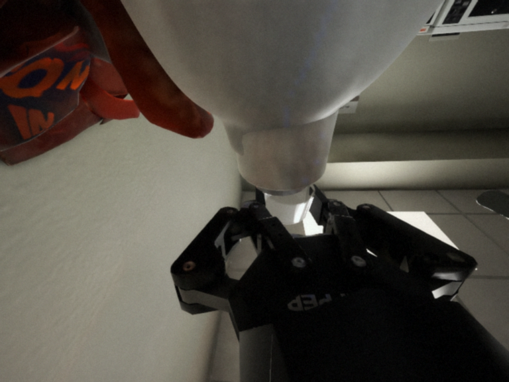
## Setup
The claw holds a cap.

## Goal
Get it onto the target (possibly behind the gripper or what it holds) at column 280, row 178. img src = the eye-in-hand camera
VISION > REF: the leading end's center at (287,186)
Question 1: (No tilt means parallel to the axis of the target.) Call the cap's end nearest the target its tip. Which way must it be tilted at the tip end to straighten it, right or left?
left

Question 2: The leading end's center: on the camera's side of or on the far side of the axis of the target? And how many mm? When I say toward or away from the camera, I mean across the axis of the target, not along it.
17 mm to the far side

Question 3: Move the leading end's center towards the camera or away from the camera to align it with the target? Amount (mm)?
17 mm towards

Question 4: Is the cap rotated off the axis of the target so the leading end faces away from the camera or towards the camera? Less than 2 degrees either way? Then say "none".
none

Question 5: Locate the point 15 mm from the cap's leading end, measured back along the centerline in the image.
(285,199)

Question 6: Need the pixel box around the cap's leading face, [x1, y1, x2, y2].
[261, 171, 315, 205]

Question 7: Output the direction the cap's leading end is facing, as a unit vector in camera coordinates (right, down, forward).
[0.00, -0.76, -0.65]

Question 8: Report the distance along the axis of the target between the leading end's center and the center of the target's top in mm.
21 mm

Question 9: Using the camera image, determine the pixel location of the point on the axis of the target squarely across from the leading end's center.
(279,199)

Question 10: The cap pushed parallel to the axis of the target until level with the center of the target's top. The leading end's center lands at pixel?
(289,166)

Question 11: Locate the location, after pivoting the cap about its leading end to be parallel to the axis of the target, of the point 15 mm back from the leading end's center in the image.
(287,199)
